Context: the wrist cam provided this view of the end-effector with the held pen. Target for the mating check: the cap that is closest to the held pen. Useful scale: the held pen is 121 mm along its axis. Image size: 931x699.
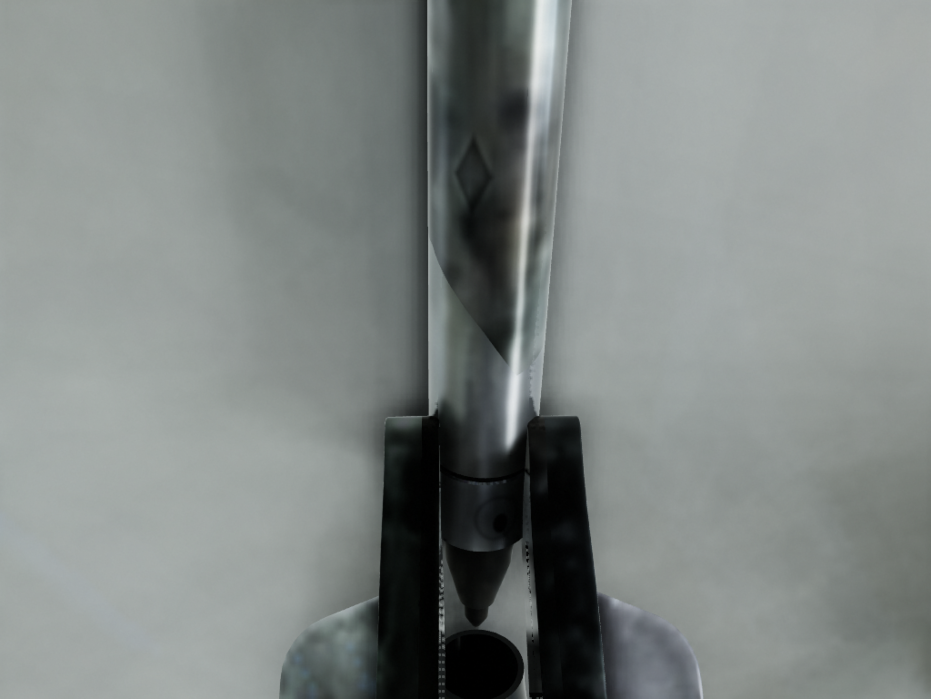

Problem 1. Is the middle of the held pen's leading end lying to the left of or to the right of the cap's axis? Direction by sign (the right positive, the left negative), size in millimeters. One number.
-0.3
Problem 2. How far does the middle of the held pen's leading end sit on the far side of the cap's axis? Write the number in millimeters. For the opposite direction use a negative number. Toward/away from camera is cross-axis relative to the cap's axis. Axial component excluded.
2.5
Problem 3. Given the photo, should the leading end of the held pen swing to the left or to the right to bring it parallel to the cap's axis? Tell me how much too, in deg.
Right, 1.0 degrees
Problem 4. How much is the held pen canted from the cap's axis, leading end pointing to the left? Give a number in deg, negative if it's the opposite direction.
1.0
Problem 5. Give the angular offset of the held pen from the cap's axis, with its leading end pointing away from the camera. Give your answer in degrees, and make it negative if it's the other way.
1.8
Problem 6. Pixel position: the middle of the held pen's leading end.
[476, 624]
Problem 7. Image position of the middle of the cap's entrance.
[477, 665]
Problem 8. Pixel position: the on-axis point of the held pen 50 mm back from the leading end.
[485, 366]
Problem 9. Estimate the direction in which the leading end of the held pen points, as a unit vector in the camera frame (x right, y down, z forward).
[-0.02, 0.86, 0.50]
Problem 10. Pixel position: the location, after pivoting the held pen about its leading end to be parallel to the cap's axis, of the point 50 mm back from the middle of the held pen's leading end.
[479, 360]
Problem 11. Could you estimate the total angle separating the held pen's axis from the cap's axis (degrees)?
2.0 degrees
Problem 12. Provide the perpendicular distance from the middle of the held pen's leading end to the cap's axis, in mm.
2.6 mm
